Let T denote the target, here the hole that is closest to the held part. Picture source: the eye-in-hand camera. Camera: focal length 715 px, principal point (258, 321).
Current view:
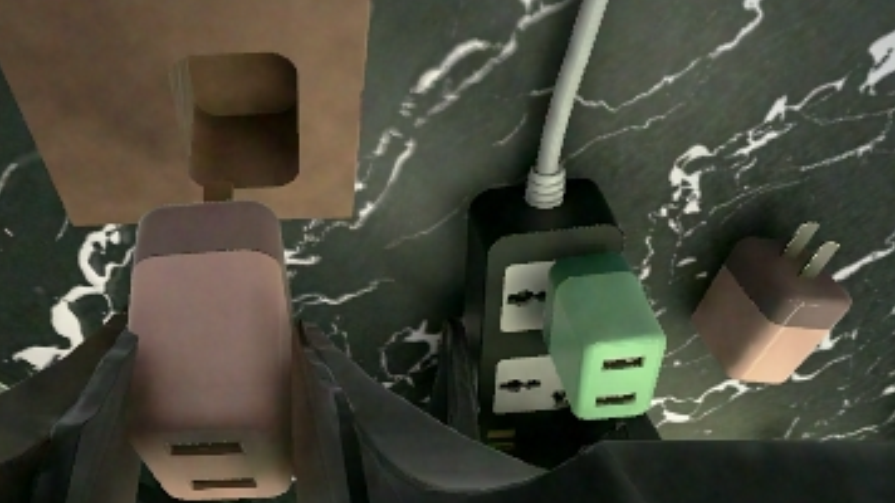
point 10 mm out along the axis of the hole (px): (237, 160)
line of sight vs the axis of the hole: 44.6°
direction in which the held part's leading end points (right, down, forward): [0.00, -0.86, 0.52]

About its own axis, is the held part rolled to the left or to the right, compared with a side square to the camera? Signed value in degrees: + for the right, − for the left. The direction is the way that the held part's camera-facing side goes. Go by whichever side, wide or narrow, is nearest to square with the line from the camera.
-10.7
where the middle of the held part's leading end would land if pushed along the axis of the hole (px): (226, 127)
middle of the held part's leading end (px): (223, 201)

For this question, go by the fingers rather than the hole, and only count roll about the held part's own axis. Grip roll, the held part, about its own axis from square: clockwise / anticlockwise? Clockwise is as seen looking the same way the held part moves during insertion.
anticlockwise

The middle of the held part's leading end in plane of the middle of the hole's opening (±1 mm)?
no

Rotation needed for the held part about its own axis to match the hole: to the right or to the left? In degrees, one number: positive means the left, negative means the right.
-3.5

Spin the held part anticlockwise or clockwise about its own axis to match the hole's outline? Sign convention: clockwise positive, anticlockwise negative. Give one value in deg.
+3.5
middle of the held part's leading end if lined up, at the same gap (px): (236, 202)
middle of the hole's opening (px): (238, 128)

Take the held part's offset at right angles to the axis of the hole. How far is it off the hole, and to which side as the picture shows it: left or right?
3 mm to the left
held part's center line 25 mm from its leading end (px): (220, 296)
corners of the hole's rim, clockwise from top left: (163, 56), (297, 50), (299, 186), (192, 190)

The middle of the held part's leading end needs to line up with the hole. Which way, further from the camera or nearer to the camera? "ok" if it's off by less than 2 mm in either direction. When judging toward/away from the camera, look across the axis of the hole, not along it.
ok
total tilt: 0.9°
